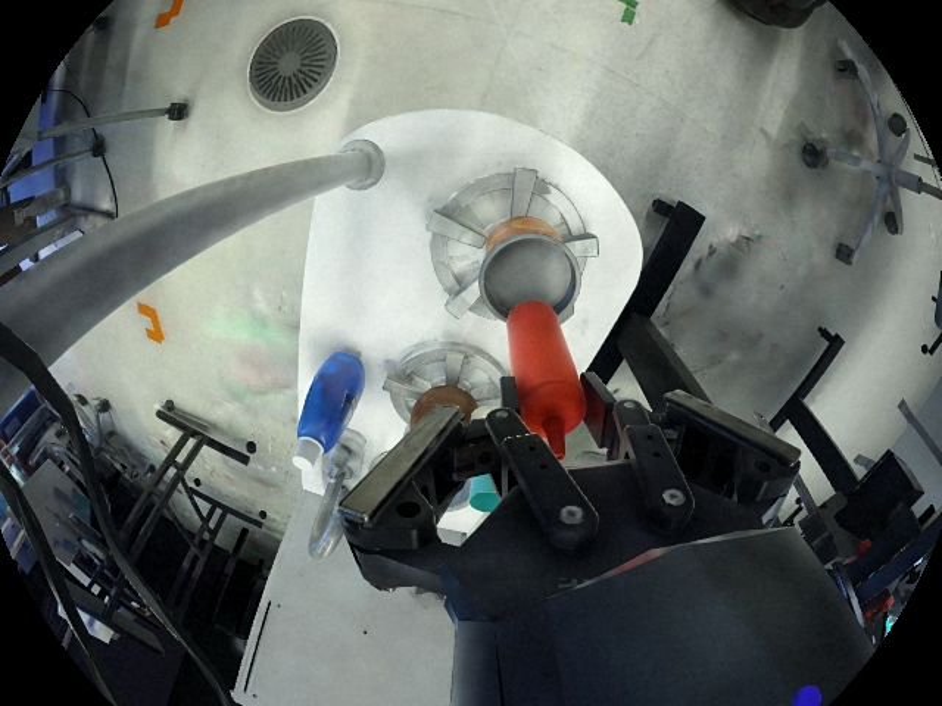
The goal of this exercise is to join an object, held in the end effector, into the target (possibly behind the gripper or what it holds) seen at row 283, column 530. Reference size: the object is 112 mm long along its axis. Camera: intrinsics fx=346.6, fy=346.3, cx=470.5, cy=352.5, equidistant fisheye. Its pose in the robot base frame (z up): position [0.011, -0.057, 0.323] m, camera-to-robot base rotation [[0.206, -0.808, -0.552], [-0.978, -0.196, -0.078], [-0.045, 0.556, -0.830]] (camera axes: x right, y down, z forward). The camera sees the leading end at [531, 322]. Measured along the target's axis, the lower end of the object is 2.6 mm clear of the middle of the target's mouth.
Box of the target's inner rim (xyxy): [484, 238, 575, 323]
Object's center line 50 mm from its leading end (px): [541, 367]
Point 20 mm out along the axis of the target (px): [534, 296]
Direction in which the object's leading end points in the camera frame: [0.04, -0.56, 0.83]
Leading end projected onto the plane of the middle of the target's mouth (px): [531, 320]

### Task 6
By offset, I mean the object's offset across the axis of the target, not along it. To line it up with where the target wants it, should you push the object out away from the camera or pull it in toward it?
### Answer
Pull in

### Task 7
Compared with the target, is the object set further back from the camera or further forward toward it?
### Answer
Further back

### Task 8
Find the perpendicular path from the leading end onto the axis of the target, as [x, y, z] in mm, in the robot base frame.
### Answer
[26.0, 8.4, 0.0]

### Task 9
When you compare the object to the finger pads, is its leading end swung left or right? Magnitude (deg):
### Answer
Right, 1°

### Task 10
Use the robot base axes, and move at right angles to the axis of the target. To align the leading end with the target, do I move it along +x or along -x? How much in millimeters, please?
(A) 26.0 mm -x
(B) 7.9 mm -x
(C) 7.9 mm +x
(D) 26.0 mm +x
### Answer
D

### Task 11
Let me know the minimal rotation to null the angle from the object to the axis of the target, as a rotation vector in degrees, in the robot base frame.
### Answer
[0, 0, 0]

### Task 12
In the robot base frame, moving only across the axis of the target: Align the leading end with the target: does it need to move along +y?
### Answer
Yes
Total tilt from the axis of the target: 1°
